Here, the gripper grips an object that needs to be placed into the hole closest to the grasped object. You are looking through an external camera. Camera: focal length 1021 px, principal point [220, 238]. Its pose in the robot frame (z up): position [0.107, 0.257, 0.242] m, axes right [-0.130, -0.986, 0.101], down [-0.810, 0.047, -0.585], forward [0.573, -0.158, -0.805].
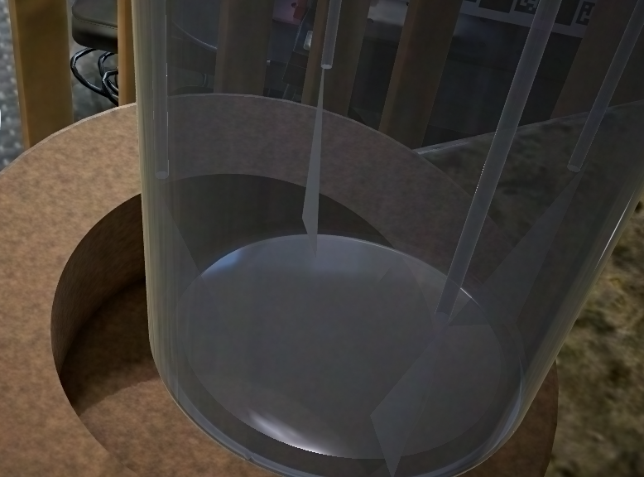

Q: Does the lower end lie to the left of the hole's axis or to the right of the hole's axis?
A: right
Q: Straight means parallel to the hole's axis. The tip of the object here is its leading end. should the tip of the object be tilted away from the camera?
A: yes
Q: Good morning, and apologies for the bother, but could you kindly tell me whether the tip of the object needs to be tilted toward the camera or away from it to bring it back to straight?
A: Away
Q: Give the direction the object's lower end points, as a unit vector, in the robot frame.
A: [-0.27, 0.02, -0.96]
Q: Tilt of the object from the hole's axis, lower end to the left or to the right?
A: right
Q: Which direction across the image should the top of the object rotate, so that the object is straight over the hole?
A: Right
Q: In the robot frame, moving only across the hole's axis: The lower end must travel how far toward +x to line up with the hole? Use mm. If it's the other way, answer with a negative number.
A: 15.1
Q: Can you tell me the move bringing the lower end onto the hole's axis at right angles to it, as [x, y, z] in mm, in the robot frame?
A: [15.1, 13.8, 0.0]
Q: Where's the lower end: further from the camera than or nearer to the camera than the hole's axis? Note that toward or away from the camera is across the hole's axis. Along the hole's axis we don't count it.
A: nearer
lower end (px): [337, 344]
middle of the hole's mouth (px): [245, 322]
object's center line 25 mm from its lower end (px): [359, 241]
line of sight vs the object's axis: 47.2°
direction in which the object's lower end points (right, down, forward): [-0.08, 0.78, 0.62]
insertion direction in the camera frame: [-0.10, 0.59, 0.80]
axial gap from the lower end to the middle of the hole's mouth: 15.6 mm
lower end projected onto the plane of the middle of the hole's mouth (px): [323, 382]
